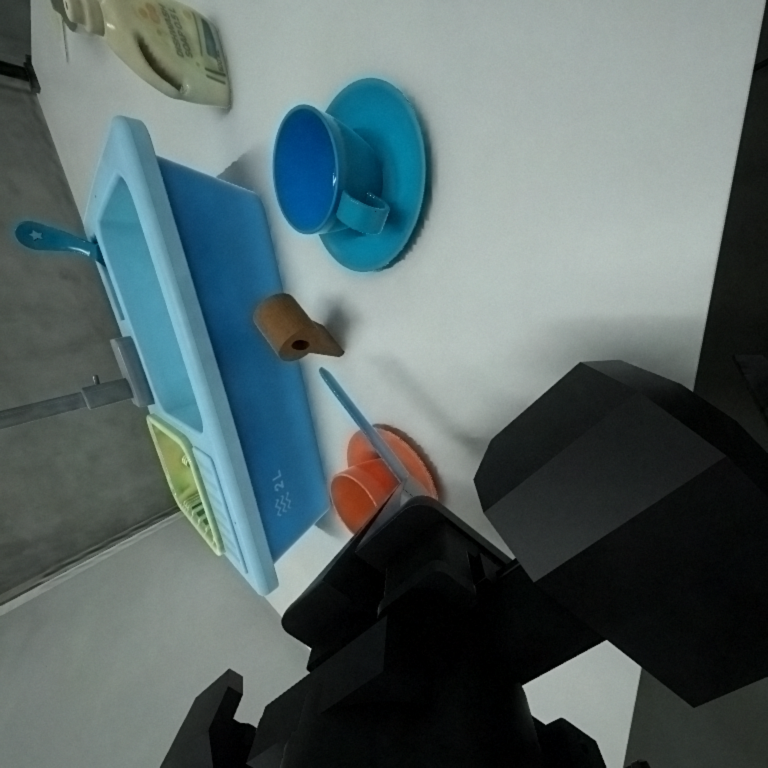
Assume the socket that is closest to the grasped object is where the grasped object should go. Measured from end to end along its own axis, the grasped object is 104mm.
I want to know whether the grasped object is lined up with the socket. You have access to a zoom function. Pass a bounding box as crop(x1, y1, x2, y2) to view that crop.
crop(240, 280, 390, 430)
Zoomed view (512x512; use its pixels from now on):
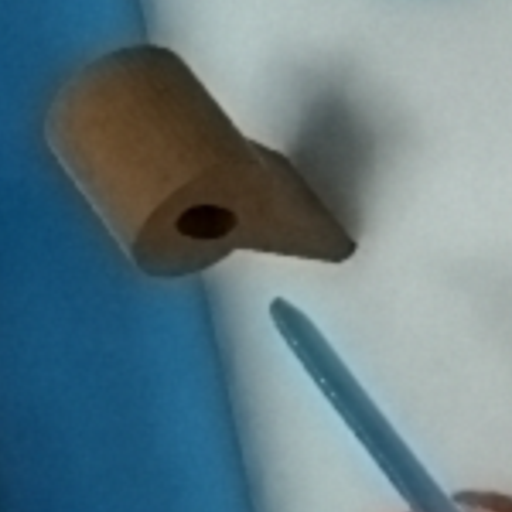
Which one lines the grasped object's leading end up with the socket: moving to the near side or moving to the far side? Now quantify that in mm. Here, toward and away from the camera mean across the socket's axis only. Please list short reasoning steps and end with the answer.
Leading end at [277, 301], socket at [207, 222]
Gap along the axis ≈ 26.4 mm
Pushed straight in, it lands at [200, 199]
Its miss has a component of 22.5 px to the near side
Scale that way ≈ 2.73 px/mm
Offset = 22.5 / 2.73 = 8.2 mm
Final answer: Far side, 8.2 mm
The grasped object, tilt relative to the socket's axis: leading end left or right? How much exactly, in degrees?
0 degrees
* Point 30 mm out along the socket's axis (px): [292, 334]
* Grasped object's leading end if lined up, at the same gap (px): [281, 321]
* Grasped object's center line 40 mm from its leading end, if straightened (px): [405, 469]
